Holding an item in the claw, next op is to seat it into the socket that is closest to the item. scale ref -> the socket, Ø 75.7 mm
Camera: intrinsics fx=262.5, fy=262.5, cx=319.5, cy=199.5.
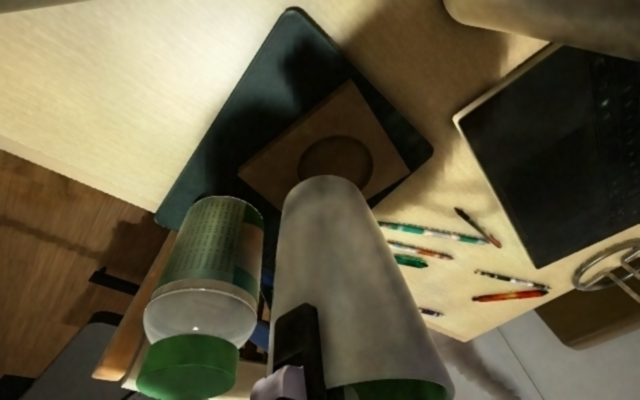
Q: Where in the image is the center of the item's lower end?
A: (323, 207)

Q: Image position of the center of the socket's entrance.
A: (335, 171)

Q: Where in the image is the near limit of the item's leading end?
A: (314, 175)

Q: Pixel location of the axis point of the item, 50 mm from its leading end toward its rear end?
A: (331, 248)

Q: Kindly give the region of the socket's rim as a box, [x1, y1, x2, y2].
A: [296, 135, 373, 202]

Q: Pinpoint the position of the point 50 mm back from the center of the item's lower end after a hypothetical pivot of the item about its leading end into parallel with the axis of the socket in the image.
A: (331, 248)

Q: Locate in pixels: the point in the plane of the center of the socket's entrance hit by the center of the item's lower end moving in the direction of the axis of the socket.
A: (319, 186)

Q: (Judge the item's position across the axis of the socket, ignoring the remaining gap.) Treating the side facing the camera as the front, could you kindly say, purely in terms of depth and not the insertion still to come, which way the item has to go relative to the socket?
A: Toward the front

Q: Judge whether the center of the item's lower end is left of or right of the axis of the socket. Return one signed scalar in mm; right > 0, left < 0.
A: -18.9

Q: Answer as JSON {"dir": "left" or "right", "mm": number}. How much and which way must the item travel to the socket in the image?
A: {"dir": "right", "mm": 18.9}

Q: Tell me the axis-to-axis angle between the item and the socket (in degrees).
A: 1°
